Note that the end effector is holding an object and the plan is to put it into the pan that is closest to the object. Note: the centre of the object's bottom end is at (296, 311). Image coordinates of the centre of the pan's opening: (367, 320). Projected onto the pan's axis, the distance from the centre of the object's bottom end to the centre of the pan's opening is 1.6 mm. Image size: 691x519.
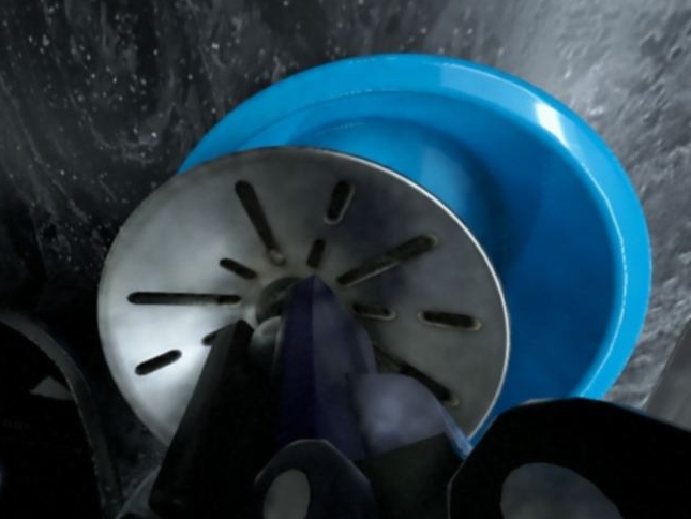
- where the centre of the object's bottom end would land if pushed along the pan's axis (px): (297, 308)
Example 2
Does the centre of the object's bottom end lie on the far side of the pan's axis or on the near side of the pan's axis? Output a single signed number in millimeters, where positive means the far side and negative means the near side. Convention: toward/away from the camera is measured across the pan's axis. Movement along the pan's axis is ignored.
-1.8
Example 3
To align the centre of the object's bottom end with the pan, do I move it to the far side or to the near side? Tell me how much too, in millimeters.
far side, 1.8 mm
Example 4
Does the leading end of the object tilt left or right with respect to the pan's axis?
left
